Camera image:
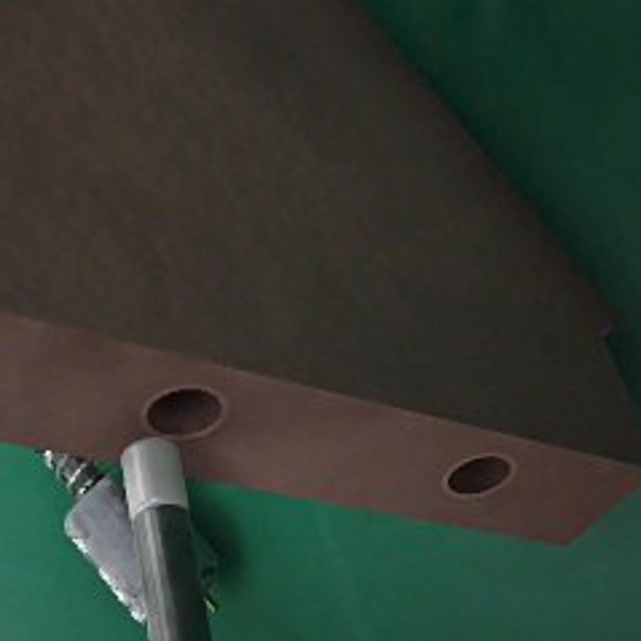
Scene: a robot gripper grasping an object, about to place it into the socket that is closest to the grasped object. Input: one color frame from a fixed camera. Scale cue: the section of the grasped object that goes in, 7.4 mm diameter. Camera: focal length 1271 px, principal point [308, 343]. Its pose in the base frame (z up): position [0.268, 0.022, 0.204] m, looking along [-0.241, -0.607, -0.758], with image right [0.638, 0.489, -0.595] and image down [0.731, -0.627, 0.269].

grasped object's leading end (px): [149, 450]
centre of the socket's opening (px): [184, 412]
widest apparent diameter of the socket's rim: 76 px
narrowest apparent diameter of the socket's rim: 45 px
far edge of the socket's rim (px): [187, 434]
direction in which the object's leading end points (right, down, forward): [-0.21, -0.79, 0.58]
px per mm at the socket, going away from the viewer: 4.7
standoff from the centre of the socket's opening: 2.6 mm
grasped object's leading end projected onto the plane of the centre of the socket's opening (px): [147, 433]
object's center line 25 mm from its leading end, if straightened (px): [174, 623]
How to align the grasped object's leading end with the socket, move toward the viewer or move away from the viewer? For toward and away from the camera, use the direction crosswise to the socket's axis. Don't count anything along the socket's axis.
toward
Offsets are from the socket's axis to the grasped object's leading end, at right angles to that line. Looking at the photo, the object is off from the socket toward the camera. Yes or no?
No
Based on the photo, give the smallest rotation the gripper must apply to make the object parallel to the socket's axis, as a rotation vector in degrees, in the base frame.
[-1, -3, 2]
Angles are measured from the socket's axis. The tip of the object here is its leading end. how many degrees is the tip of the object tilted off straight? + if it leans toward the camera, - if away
+3°
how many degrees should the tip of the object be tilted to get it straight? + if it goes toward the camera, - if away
-3°
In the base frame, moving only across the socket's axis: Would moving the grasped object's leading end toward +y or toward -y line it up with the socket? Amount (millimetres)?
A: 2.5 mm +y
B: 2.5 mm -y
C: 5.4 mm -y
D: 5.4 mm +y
D
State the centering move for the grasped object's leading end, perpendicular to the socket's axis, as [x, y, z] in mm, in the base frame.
[1.6, 5.4, -2.3]
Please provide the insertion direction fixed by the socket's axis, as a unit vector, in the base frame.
[-0.83, 0.00, -0.56]
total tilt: 3 deg
